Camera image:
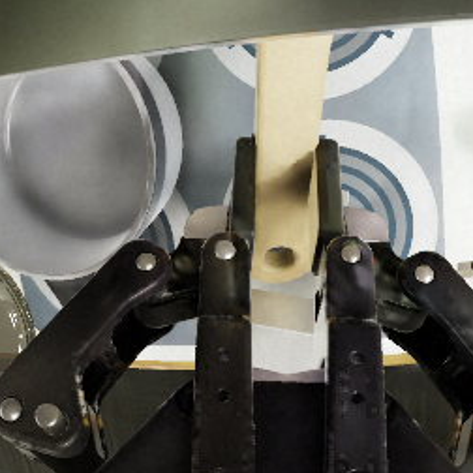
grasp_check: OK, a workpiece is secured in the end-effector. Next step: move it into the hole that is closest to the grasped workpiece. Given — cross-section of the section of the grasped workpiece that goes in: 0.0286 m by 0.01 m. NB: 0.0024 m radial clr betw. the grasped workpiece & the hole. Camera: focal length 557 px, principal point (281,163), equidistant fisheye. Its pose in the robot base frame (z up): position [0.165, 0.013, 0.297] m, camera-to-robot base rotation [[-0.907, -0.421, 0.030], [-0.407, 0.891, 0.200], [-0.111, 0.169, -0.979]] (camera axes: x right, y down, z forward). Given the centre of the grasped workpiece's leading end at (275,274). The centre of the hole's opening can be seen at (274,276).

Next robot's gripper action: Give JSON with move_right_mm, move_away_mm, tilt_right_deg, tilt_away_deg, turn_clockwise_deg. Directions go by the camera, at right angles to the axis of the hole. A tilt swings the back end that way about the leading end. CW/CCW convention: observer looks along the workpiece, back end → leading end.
{"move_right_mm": -0.2, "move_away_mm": -0.7, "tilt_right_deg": 1, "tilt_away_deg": 0, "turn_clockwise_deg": 16}

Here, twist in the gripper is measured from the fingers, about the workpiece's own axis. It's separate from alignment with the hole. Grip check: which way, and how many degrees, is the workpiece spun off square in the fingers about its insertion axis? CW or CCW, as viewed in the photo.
CCW 7°

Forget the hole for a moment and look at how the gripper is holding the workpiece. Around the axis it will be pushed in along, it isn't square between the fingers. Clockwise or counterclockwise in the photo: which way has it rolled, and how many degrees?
counterclockwise, 7 degrees

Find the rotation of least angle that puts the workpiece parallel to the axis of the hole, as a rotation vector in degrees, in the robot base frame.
[0, -1, -1]

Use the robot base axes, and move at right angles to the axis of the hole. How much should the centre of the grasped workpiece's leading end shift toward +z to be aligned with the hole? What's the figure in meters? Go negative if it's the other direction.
0.0007

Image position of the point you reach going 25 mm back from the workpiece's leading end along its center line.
(279,228)

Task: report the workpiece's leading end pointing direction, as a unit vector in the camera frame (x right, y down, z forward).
[-0.05, 0.78, 0.63]

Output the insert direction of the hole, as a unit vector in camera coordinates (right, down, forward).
[-0.07, 0.77, 0.63]

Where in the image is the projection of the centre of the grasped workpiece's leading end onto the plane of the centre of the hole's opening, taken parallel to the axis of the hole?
(275,275)
